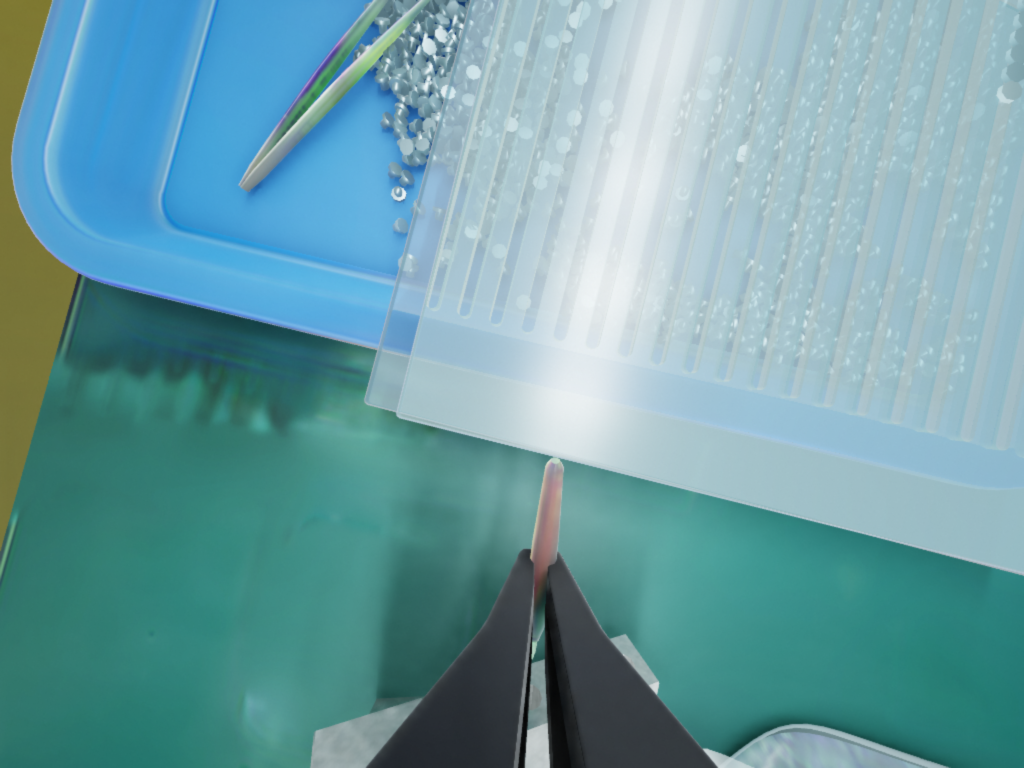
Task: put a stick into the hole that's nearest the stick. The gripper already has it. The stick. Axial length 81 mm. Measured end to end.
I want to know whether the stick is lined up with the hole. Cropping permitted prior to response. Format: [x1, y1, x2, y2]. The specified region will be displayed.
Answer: [440, 530, 630, 720]
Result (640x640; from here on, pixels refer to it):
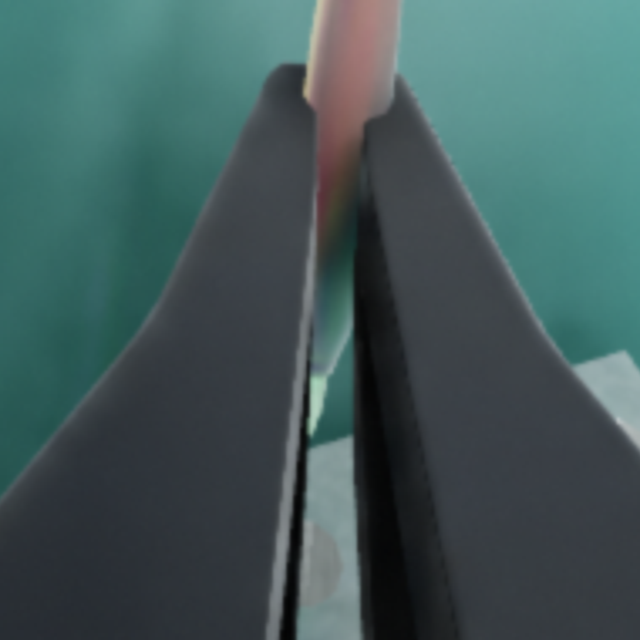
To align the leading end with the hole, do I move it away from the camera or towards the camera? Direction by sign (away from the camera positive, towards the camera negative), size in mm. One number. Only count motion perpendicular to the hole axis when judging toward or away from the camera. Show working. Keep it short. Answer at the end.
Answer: Leading end at (307, 430), hole at (299, 561)
Gap along the axis ≈ 11.6 mm
Pushed straight in, it lands at (299, 526)
Its miss has a component of 35.1 px away from the camera
Scale that way ≈ 11.11 px/mm
Offset = 35.1 / 11.11 = 3.2 mm
Final answer: -3.2
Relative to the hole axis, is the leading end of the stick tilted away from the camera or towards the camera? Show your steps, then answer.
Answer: If it were straight, the stick would be seen about 39° from end-on
It's seen about 23° from end-on
Its back end leans 39 - 23 = 16° towards the camera, so its leading end points away from the camera
Final answer: Away
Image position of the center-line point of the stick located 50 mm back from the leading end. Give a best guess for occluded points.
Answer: (349, 96)
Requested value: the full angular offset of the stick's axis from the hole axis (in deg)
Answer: 16°
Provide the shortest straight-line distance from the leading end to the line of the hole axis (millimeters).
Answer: 3.2 mm
